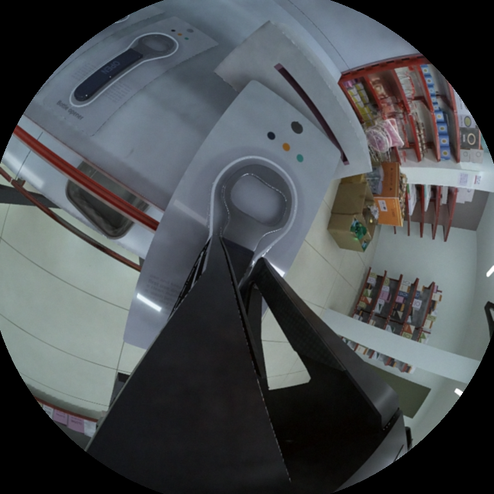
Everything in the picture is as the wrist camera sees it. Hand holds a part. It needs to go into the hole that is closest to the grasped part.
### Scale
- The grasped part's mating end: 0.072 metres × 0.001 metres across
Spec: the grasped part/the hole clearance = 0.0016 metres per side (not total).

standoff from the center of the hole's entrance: 5.0 mm
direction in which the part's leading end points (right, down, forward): [0.45, -0.89, -0.05]
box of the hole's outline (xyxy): [277, 66, 348, 162]
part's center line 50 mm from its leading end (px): (267, 182)
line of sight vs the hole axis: 25°
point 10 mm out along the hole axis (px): (318, 124)

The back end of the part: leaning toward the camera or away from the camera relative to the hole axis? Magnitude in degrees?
away, 20°

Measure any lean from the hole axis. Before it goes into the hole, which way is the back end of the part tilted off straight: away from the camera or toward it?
The back end is tilted 20° away from the camera.
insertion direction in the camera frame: [0.34, -0.88, 0.32]

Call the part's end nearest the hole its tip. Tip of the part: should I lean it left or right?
Left.

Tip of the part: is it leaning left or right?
Right.

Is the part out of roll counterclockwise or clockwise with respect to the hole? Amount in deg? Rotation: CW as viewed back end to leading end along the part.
counterclockwise, 11°

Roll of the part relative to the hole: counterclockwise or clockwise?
counterclockwise
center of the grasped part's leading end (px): (303, 115)
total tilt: 22°
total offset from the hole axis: 9.7 mm
